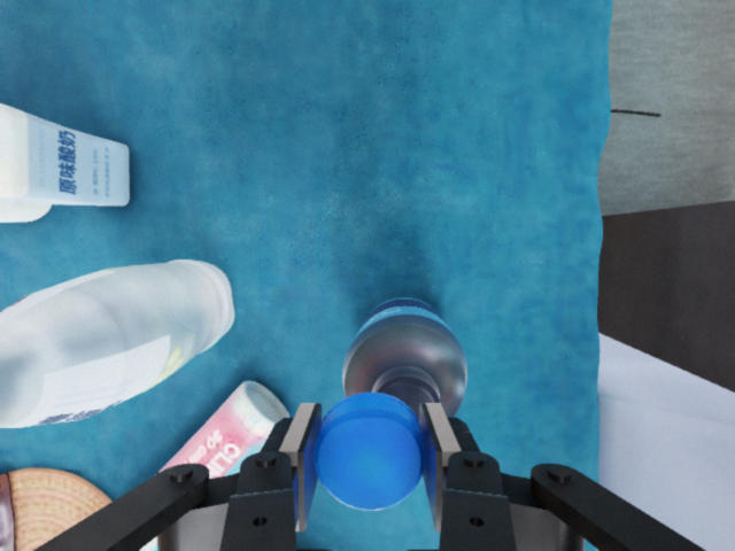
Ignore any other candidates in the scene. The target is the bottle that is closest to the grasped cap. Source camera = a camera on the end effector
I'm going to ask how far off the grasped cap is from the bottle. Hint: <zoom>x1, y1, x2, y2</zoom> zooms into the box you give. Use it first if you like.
<zoom>260, 340, 460, 540</zoom>
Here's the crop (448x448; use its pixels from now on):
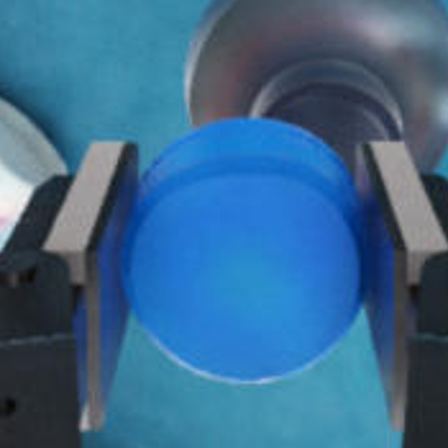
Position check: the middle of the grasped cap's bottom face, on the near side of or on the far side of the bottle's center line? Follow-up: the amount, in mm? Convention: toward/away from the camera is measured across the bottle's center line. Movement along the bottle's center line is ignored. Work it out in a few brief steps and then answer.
Leading end at (246, 222), bottle at (327, 162)
Gap along the axis ≈ 27.2 mm
Pushed straight on, it lands at (254, 152)
Its miss has a component of 8.2 px to the near side
Scale that way ≈ 5.52 px/mm
Offset = 8.2 / 5.52 = 1.5 mm
So: 1.5 mm to the near side
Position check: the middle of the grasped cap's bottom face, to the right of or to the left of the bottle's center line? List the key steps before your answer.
Leading end at (246, 222), bottle at (327, 162)
Gap along the axis ≈ 27.2 mm
Pushed straight on, it lands at (254, 152)
Its miss has a component of 73.4 px left
Scale that way ≈ 5.65 px/mm
Offset = 73.4 / 5.65 = 13.0 mm
So: Left
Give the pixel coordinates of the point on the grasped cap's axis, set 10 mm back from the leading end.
(247, 255)
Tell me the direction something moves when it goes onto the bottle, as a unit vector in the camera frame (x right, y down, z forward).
[0.06, -0.08, 1.00]
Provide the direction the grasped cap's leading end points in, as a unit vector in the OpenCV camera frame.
[0.00, -0.09, 1.00]
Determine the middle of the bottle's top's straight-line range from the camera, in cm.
18.0 cm
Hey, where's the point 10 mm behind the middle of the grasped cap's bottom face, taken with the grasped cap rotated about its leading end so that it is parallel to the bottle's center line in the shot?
(243, 255)
